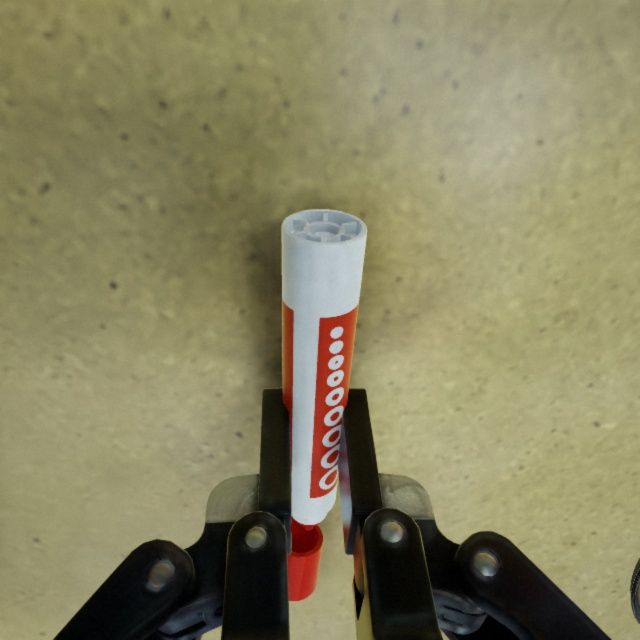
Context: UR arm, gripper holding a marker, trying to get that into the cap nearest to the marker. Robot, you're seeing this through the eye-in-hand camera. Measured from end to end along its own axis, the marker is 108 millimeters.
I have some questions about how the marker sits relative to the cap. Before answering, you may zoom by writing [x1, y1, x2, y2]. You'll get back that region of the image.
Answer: [220, 430, 390, 600]
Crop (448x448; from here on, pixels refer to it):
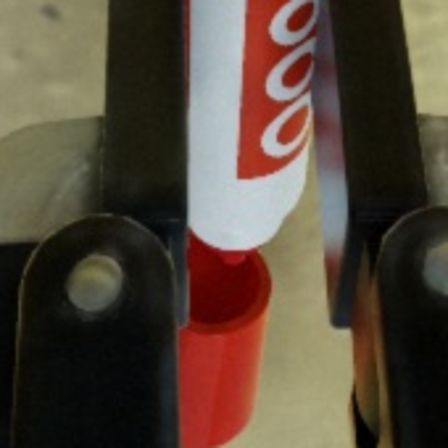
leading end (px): (231, 253)
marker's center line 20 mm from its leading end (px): (237, 152)
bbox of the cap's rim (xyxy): [159, 236, 260, 323]
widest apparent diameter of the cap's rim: 102 px
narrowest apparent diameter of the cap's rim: 86 px
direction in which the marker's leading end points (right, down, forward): [-0.05, 0.82, 0.57]
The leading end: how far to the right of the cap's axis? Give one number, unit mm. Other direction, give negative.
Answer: 2
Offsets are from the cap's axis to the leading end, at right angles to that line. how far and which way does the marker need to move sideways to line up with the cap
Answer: 2 mm left
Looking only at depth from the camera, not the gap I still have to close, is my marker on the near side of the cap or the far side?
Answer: It's on the near side.
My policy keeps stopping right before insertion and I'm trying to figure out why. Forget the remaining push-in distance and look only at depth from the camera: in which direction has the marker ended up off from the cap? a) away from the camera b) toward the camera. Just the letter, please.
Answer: b
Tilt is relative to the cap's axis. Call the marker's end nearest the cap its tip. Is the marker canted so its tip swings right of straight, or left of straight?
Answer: Right
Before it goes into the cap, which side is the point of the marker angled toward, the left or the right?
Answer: It's angled toward the right.
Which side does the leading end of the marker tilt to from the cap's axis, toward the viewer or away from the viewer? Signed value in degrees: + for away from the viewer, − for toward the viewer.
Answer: 6
